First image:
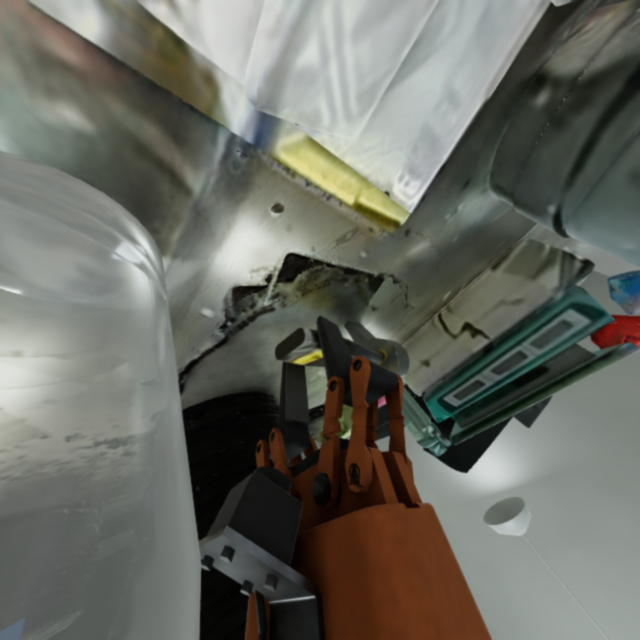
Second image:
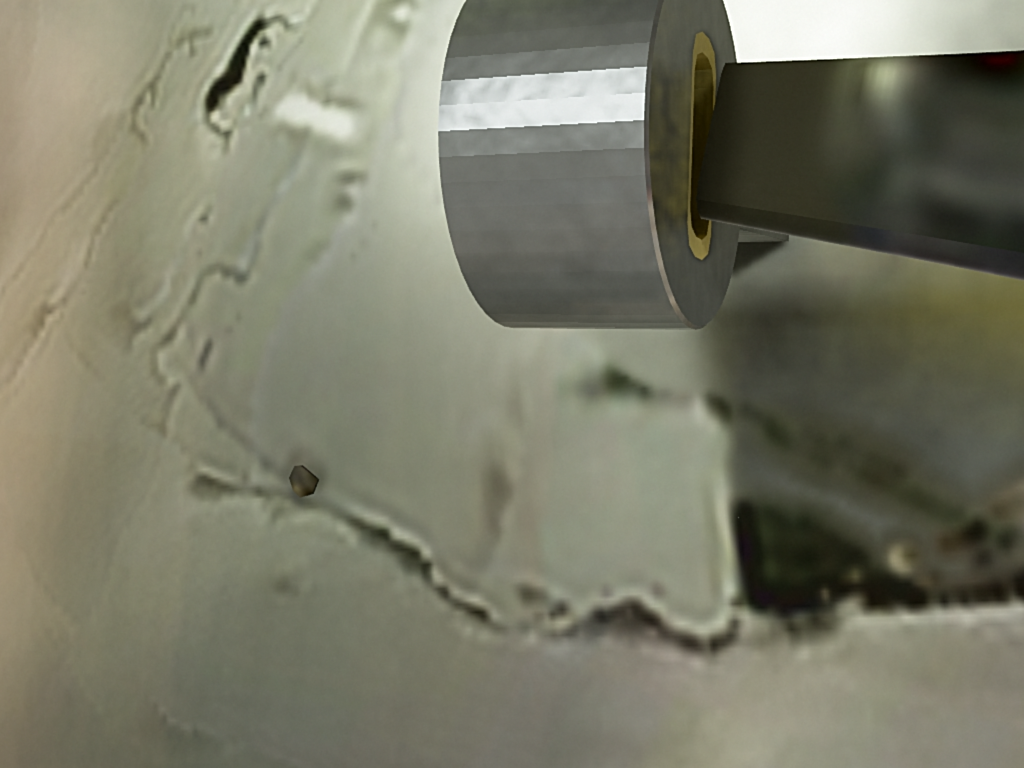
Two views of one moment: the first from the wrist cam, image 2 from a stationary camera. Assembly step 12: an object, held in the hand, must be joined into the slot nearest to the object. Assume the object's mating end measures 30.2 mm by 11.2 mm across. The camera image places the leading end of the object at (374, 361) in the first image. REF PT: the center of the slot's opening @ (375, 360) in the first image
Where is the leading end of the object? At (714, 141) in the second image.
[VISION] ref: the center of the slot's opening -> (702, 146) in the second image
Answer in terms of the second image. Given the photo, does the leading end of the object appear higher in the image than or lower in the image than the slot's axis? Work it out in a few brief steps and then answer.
Leading end at (714, 141), slot at (702, 146)
Gap along the axis ≈ 2.2 mm
Pushed straight in, it lands at (702, 141)
Its miss has a component of 4.9 px toward the top of the picture
Scale that way ≈ 5.89 px/mm
Offset = 4.9 / 5.89 = 0.8 mm
So: Higher
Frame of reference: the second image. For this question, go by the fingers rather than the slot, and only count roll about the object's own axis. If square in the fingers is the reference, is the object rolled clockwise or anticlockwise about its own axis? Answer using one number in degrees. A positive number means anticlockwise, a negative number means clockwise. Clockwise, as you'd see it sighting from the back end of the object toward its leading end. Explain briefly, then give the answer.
Across its leading end, its midline runs from (699, 215) to (730, 68)
Square in the fingers, that would run from (702, 220) to (727, 61)
So it's rolled about 11° clockwise
So: -11
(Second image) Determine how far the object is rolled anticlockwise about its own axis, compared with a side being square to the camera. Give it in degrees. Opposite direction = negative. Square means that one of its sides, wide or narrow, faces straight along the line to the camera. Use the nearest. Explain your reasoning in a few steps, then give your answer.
Across its leading end, its midline runs from (699, 215) to (730, 68)
Square to the camera, that would run from (706, 222) to (722, 57)
So it's rolled about 26° clockwise
So: -26
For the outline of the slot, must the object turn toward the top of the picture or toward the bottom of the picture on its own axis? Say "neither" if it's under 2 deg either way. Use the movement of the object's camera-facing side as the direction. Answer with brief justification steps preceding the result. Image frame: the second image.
Across its leading end, its midline runs from (699, 215) to (730, 68)
Matched to the slot, that would run from (703, 221) to (726, 60)
So it's rolled about 16° toward the top of the picture
So: Down
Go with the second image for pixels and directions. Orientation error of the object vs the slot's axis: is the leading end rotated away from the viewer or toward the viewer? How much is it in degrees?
Toward, 1 deg
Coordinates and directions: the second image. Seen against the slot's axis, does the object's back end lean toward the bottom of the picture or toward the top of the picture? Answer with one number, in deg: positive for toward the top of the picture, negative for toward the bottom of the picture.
-7
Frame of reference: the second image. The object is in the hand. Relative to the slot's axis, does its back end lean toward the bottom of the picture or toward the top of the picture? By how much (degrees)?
Down, 7 deg
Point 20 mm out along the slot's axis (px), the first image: (368, 360)
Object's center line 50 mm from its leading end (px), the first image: (355, 357)
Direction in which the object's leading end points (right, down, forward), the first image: [0.68, 0.24, 0.69]
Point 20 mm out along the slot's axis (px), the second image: (819, 141)
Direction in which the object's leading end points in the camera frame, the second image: [-0.92, -0.13, 0.36]
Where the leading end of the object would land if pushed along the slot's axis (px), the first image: (375, 361)
